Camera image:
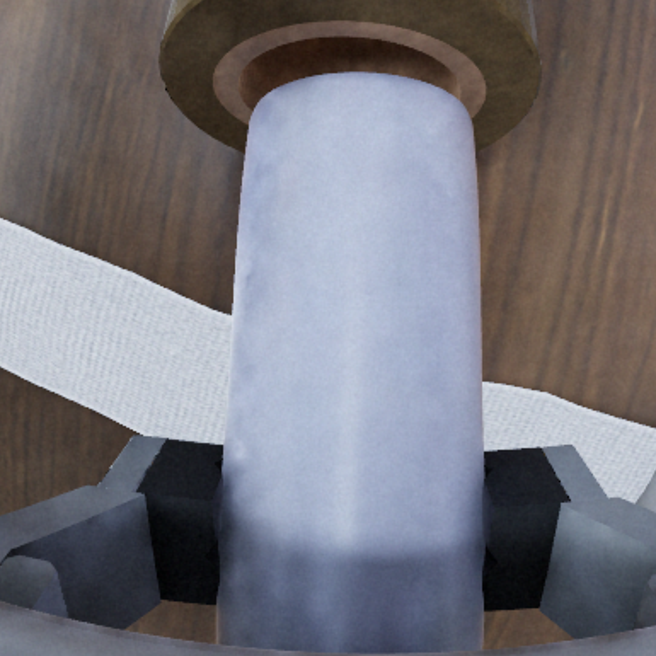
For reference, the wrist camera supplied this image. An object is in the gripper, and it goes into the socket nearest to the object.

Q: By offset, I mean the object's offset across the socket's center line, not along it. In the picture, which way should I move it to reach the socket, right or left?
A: left
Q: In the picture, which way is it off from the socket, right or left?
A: right
